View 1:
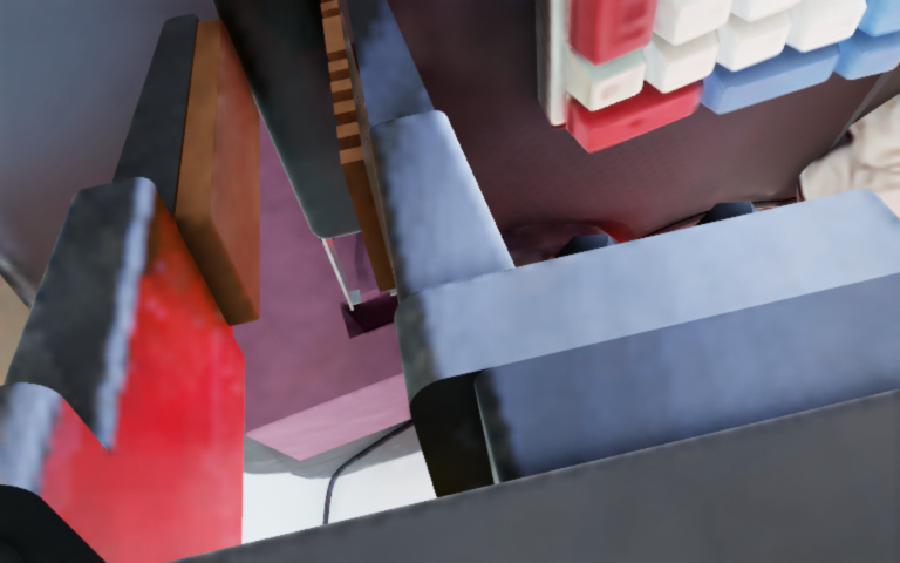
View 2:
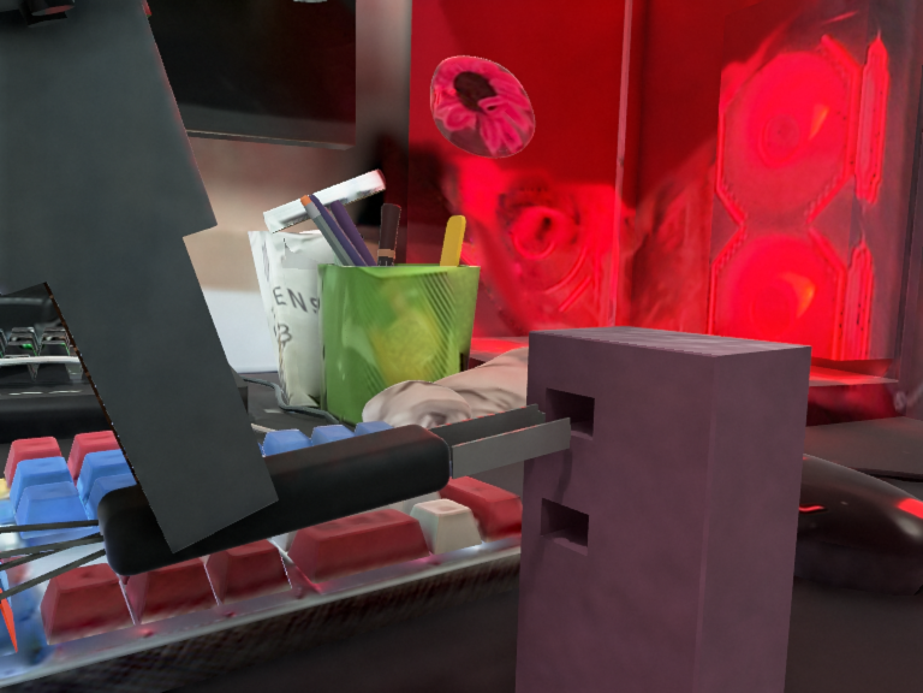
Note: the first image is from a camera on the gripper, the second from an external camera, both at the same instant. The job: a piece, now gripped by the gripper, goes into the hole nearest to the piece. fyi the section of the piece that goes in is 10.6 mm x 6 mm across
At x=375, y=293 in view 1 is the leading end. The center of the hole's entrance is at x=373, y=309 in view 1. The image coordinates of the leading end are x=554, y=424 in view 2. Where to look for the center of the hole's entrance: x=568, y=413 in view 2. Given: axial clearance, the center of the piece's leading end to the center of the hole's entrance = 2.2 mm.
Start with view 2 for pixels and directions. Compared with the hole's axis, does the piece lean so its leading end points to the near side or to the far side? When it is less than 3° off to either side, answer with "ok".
Near side
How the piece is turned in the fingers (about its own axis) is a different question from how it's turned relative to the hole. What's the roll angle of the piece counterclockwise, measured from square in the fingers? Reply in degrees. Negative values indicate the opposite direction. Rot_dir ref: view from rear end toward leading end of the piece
1
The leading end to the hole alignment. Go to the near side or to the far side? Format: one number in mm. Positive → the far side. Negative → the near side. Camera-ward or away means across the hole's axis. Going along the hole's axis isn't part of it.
-2
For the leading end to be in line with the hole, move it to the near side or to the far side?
Near side
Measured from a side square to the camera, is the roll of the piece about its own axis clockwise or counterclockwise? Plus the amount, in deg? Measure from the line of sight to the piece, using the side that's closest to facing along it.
Clockwise, 25°
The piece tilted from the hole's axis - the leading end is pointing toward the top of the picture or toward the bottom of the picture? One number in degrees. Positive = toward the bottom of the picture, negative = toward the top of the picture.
-4
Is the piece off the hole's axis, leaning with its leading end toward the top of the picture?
Yes
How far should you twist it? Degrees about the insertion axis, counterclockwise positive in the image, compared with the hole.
+5
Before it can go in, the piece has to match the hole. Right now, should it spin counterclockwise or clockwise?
counterclockwise
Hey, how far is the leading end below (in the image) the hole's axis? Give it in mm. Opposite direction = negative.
2
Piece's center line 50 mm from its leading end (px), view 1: x=317, y=126
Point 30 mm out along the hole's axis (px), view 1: x=325, y=249
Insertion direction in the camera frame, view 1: [0.18, 0.37, 0.91]
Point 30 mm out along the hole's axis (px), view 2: x=448, y=431
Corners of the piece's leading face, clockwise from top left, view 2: x=538, y=403, x=572, y=417, x=571, y=447, x=538, y=431
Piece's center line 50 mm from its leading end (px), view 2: x=312, y=484
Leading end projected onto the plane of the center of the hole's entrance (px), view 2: x=562, y=423
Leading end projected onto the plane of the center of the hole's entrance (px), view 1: x=378, y=296
